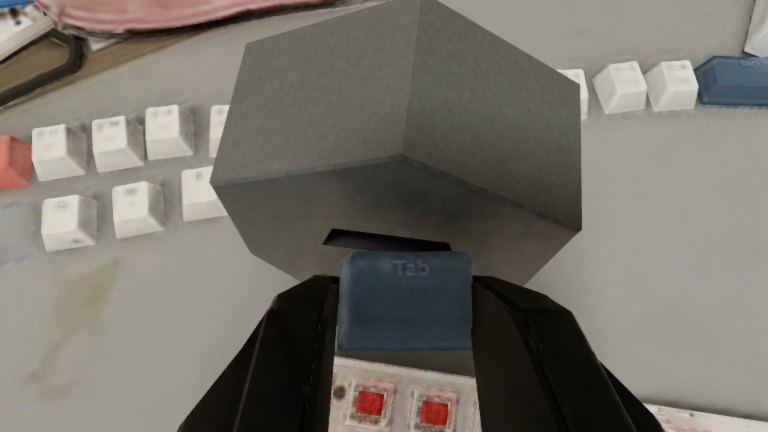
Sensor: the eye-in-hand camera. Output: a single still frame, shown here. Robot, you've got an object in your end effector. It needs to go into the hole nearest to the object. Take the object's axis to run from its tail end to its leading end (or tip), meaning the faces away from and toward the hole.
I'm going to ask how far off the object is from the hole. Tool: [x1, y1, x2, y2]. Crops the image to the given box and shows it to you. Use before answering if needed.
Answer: [260, 62, 630, 432]
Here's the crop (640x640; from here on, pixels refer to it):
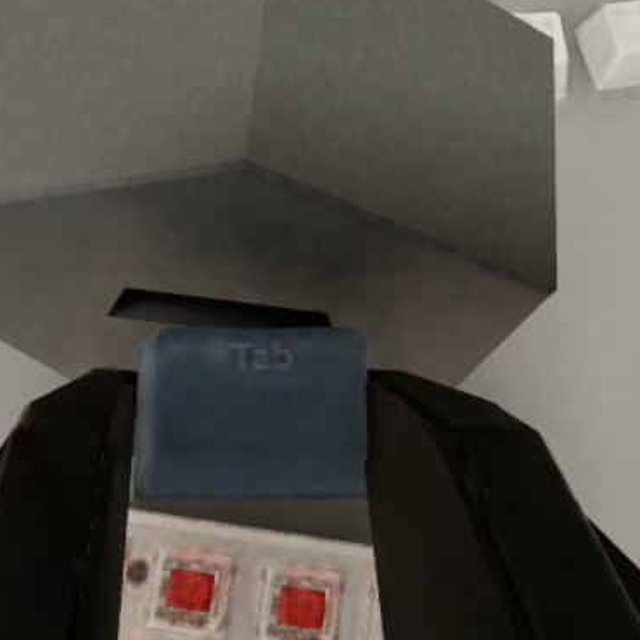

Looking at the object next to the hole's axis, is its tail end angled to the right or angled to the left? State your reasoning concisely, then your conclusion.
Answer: Leading end at [257, 331]
10 mm back along its center line: [259, 419]
If it were straight, that would be at [247, 417]
The difference has a component of 12.1 px to the right
At about 9.16 px/mm, that's 12.1 / 9.16 = 1.3 mm
Its tail end leans asin(1.3 / 10) = 7° that way, so its leading end points to the left
Answer: Right

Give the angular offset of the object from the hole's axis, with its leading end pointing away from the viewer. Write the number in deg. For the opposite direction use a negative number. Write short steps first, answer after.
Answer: If it were straight, the object would be seen about 71° from end-on
It's seen about 75° from end-on
Its tail end leans 75 - 71 = 4° away from the viewer, so its leading end points toward the viewer
Answer: -4

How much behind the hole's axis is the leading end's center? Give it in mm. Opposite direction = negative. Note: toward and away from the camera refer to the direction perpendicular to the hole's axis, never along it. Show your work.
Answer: Leading end at [257, 331], hole at [224, 316]
Gap along the axis ≈ 4.4 mm
Pushed straight in, it lands at [261, 294]
Its miss has a component of 26.0 px toward the viewer
Scale that way ≈ 2.91 px/mm
Offset = 26.0 / 2.91 = 8.9 mm
Answer: -8.9
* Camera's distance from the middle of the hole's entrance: 12.1 cm
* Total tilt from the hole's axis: 8°
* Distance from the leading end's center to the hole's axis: 9.8 mm
